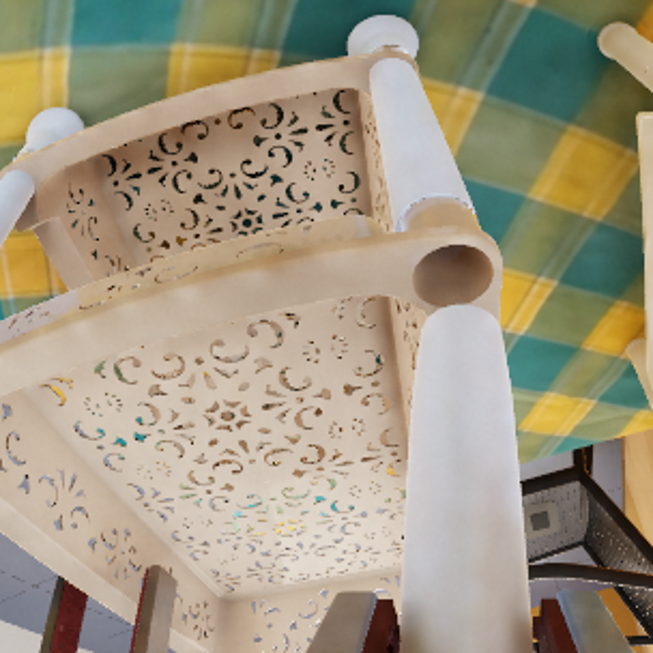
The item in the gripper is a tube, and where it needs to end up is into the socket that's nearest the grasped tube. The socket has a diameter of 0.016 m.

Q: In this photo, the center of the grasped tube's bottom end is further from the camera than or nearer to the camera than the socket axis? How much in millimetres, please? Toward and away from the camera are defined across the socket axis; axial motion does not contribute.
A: 3.7 mm further
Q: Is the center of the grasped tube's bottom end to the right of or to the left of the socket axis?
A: Left
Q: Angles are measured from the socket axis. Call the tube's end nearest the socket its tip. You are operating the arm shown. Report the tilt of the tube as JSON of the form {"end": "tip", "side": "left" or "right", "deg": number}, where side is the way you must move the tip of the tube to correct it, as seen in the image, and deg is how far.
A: {"end": "tip", "side": "left", "deg": 8}
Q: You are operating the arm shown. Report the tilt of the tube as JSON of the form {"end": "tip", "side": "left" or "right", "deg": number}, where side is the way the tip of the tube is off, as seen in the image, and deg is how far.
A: {"end": "tip", "side": "right", "deg": 8}
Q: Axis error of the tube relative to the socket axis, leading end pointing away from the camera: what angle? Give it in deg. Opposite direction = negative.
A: 6
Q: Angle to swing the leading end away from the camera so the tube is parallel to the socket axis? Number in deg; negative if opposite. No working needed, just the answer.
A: -6
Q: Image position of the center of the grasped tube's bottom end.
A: [461, 334]
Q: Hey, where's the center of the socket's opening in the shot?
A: [452, 277]
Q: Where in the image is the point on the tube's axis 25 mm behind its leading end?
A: [462, 431]
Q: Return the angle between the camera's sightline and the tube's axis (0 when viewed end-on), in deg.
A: 39
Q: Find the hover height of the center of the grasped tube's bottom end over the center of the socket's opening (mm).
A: 13.2
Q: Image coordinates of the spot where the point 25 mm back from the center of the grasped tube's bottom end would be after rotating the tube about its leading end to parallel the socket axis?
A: [486, 437]
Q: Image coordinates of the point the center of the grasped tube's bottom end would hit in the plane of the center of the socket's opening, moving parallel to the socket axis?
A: [450, 291]
